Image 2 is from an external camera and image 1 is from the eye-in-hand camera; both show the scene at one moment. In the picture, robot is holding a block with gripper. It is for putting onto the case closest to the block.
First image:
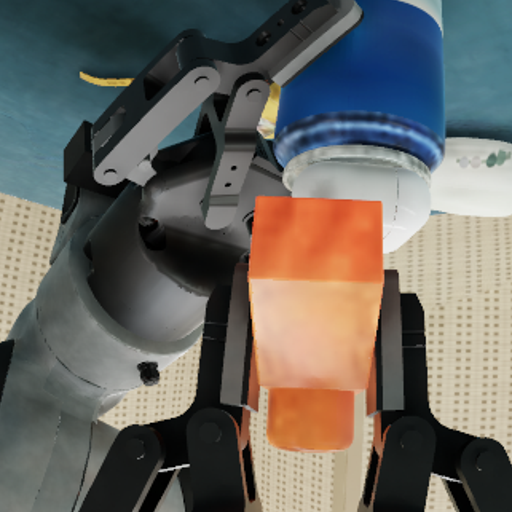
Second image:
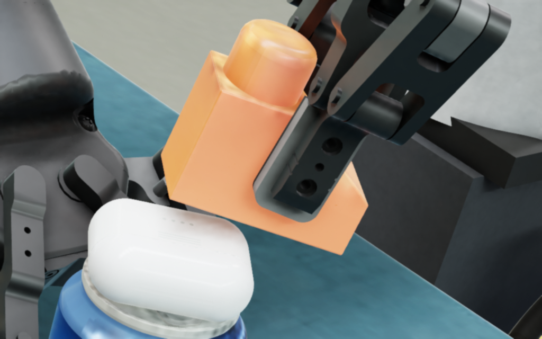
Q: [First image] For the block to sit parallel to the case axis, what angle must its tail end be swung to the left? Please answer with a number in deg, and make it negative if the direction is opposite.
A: 1
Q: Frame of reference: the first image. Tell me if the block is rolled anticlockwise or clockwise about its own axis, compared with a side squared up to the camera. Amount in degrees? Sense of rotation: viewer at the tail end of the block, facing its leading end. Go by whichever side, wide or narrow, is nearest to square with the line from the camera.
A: 0°
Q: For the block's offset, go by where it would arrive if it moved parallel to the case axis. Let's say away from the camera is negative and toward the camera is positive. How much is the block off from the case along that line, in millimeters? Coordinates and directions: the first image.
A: +24 mm
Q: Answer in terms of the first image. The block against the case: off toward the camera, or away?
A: toward the camera
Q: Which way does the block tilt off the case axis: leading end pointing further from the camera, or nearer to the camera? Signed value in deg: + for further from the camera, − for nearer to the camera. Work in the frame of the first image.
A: 8
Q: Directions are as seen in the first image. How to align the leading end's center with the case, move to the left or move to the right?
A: Right
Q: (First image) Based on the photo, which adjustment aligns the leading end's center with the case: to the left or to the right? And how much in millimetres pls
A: 12 mm right
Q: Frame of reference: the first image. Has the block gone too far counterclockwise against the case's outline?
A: Yes
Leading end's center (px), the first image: [318, 245]
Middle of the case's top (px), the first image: [354, 241]
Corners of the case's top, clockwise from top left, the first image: [308, 222], [418, 230], [390, 256], [303, 250]
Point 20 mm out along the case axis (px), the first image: [352, 299]
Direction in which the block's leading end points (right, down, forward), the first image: [0.02, -0.92, 0.38]
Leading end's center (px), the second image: [250, 205]
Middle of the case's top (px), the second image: [178, 230]
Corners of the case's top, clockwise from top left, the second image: [115, 192], [237, 218], [244, 270], [116, 243]
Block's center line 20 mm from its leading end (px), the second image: [276, 154]
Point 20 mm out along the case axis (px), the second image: [195, 176]
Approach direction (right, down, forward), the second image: [-0.28, 0.87, 0.42]
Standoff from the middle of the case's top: 7 mm
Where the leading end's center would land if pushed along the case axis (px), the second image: [244, 224]
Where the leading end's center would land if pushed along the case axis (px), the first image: [319, 221]
